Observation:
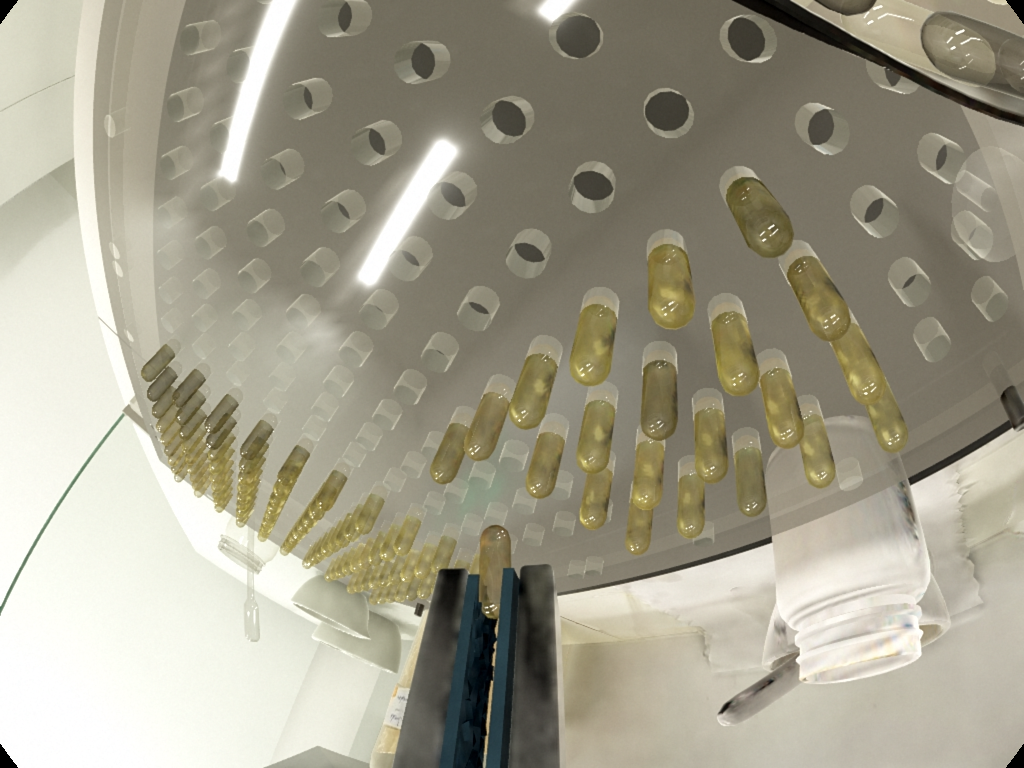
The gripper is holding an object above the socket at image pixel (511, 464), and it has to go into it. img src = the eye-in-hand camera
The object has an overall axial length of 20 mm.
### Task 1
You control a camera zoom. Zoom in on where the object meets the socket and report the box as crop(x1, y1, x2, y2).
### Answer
crop(320, 360, 610, 650)
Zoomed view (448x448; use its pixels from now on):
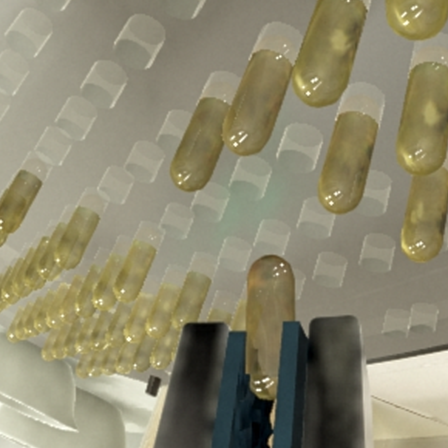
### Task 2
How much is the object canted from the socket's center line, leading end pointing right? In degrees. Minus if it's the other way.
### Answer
-15.4
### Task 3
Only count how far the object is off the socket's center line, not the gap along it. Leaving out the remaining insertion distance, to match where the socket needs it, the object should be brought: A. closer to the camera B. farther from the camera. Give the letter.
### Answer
B
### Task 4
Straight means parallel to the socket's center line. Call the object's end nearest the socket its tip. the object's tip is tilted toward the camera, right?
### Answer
no
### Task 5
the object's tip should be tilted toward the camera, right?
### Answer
yes
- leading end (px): [271, 256]
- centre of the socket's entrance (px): [295, 161]
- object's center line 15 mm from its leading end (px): [271, 364]
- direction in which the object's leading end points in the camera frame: [-0.02, -0.71, 0.71]
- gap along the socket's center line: 21.0 mm
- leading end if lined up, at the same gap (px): [258, 277]
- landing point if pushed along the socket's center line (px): [309, 134]
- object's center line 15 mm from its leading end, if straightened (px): [237, 360]
